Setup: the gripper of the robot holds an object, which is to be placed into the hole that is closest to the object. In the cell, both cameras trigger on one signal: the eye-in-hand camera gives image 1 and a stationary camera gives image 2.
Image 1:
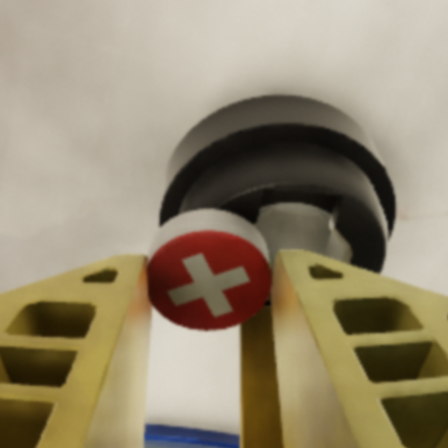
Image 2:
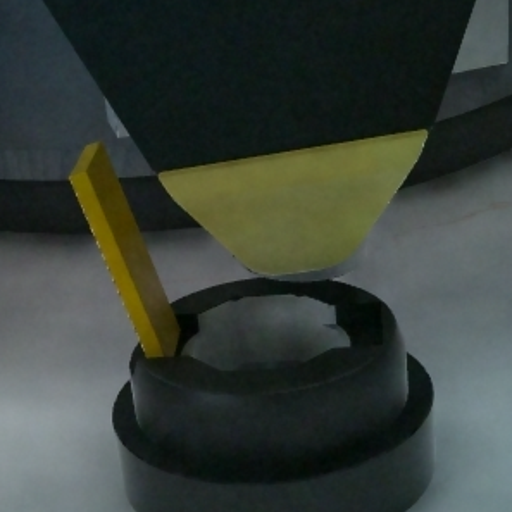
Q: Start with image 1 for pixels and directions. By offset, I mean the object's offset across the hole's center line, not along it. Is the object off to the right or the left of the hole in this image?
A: The left
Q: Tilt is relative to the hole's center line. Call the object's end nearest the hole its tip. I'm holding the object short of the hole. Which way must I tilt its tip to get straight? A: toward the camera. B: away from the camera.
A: A
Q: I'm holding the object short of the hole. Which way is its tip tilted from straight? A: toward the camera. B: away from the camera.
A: B
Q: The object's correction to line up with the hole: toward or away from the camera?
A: Away
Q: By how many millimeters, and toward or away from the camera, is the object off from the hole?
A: 7 mm toward the camera.
